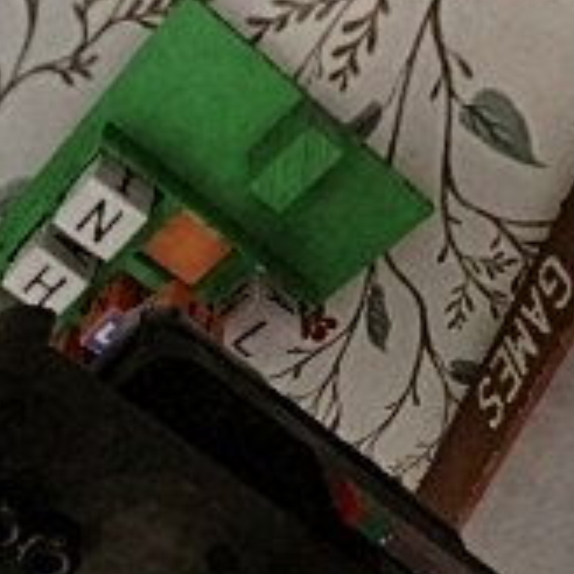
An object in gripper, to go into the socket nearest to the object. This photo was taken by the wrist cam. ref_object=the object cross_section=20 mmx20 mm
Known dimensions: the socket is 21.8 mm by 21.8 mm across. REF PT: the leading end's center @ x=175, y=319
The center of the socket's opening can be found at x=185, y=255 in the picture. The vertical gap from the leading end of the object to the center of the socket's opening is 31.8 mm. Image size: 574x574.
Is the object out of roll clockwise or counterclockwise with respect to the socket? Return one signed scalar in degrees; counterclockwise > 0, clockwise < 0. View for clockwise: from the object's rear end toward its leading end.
-7
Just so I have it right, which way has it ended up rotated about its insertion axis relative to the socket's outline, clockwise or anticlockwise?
Clockwise
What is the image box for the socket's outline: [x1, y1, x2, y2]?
[133, 208, 239, 298]
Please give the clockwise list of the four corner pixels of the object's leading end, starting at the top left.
x=123, y=313, x=177, y=276, x=228, y=325, x=173, y=359
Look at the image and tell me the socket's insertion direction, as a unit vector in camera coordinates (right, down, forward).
[0.12, -0.47, 0.88]
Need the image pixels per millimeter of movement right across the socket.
3.2
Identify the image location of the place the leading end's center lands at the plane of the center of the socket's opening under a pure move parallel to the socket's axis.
x=185, y=255
